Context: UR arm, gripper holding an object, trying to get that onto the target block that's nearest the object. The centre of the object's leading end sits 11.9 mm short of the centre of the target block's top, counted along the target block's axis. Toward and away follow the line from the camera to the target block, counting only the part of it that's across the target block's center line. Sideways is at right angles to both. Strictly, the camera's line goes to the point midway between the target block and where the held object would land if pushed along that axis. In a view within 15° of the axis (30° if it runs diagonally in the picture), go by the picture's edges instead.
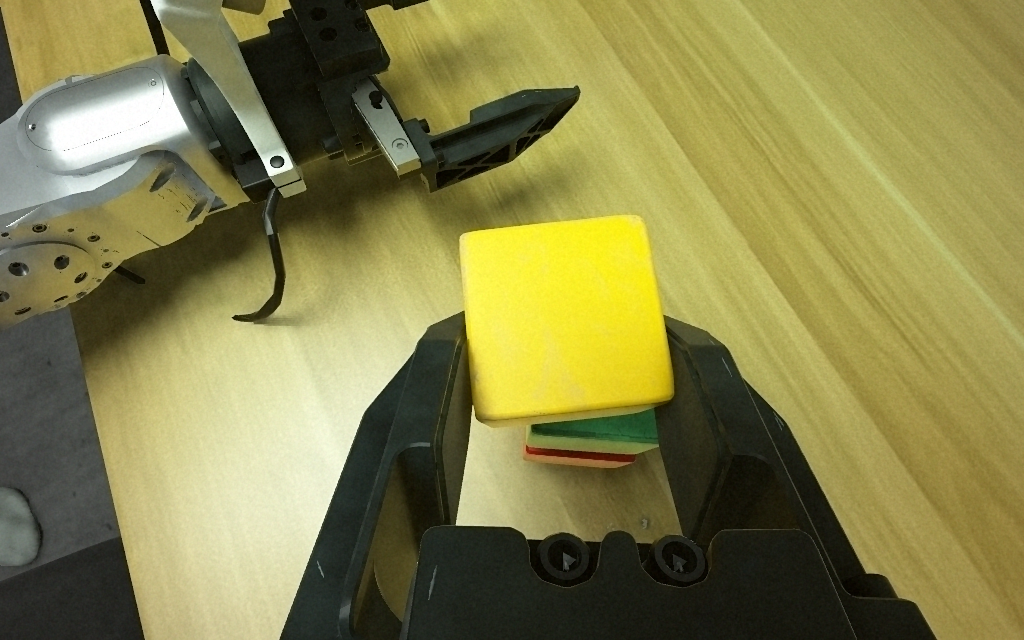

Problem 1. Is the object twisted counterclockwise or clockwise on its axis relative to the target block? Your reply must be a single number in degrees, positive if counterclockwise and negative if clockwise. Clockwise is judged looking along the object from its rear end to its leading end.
10

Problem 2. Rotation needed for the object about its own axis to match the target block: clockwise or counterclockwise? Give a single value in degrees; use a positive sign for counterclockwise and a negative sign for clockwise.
-10

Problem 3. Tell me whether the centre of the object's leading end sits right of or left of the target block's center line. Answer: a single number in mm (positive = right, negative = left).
-14.7

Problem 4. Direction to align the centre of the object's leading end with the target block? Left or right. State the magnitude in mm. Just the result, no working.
Right, 14.7 mm

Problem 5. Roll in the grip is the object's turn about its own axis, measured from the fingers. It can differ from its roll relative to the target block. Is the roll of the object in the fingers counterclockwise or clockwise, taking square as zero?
Counterclockwise

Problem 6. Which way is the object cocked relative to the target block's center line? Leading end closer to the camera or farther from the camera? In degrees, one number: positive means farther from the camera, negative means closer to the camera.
6
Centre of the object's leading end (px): (554, 348)
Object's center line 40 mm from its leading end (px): (563, 311)
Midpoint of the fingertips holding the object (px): (561, 318)
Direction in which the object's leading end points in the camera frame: [0.04, 0.24, 0.97]
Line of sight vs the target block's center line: 17°
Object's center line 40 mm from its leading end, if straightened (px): (571, 294)
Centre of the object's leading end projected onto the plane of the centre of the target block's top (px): (551, 359)
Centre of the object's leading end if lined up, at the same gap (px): (608, 360)
